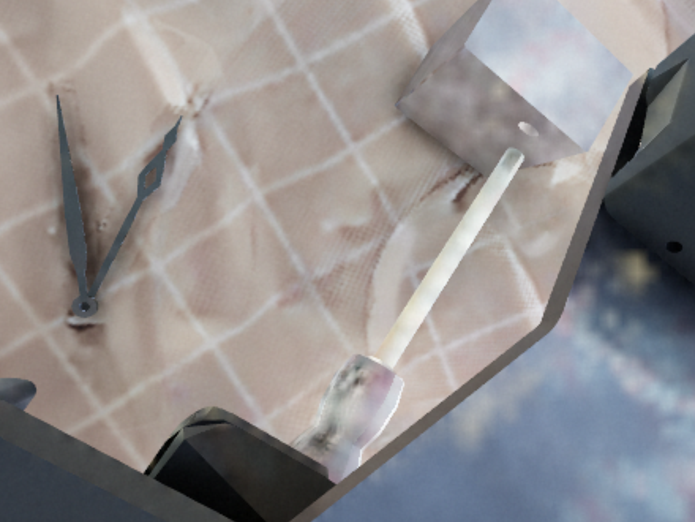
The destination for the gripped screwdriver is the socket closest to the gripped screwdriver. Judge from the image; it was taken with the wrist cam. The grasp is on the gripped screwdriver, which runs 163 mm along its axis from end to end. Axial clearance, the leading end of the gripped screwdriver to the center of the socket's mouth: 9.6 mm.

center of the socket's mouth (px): (528, 129)
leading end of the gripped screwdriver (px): (515, 154)
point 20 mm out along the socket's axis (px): (497, 181)
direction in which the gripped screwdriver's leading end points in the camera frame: [0.47, -0.82, 0.33]
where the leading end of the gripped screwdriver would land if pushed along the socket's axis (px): (530, 130)
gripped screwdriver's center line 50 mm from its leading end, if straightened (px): (435, 287)

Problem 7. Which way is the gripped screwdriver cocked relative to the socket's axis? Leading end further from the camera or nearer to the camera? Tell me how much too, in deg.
further, 14°

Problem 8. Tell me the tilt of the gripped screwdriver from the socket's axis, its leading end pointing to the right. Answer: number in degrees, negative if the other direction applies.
-1
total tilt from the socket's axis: 14°
